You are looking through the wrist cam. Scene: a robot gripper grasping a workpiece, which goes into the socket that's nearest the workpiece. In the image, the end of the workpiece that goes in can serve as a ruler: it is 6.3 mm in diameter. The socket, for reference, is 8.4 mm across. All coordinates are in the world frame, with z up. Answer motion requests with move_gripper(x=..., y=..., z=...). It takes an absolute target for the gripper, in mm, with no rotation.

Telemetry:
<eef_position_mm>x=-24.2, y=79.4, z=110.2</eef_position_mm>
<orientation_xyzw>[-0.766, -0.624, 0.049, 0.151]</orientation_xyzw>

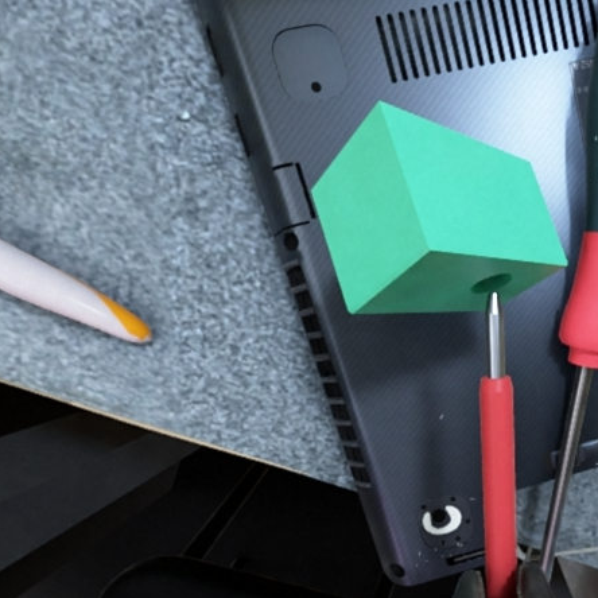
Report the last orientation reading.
[-0.766, -0.624, 0.049, 0.151]
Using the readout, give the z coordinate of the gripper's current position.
110.2
